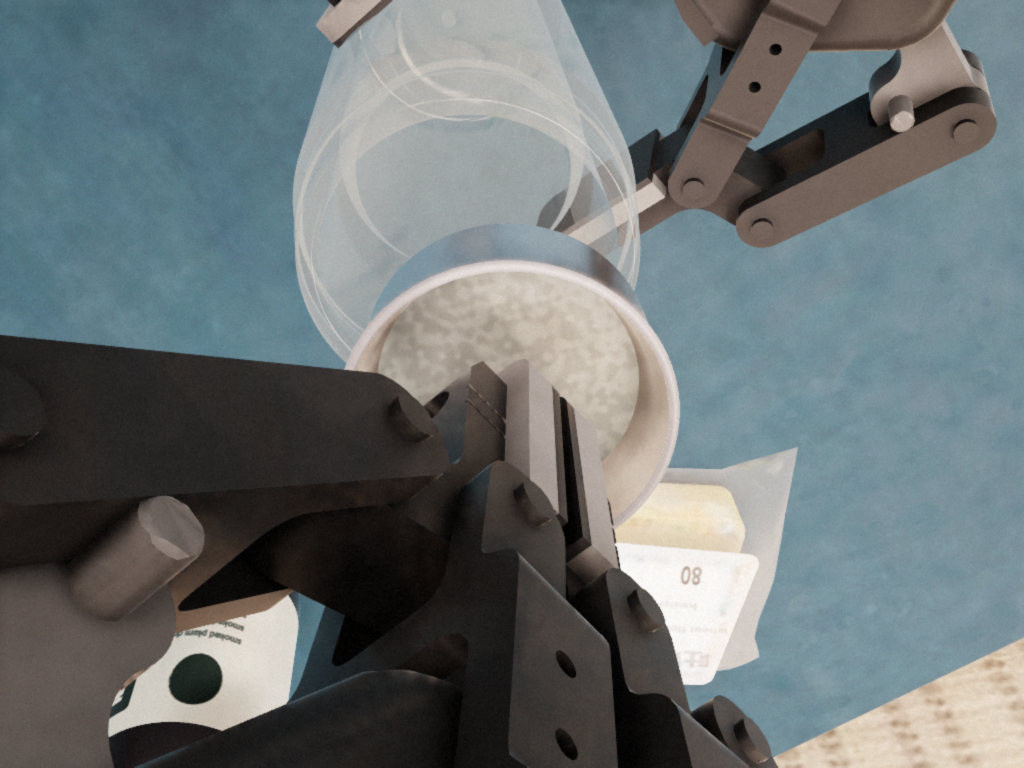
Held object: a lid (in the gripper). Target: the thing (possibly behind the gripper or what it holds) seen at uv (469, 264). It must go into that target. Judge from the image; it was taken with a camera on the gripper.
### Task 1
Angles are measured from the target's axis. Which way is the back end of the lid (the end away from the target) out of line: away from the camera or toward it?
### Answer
Toward it
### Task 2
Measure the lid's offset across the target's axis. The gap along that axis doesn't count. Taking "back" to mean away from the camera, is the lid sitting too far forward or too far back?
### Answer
too far back
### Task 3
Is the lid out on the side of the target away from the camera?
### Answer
Yes
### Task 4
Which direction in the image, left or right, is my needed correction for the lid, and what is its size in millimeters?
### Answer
Left, 5 mm
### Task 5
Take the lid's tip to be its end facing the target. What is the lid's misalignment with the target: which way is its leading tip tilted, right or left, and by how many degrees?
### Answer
Right, 3 degrees
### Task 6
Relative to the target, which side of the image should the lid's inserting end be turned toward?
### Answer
Left
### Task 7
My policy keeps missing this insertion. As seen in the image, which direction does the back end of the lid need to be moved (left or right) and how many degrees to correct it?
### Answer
Right, 3 degrees
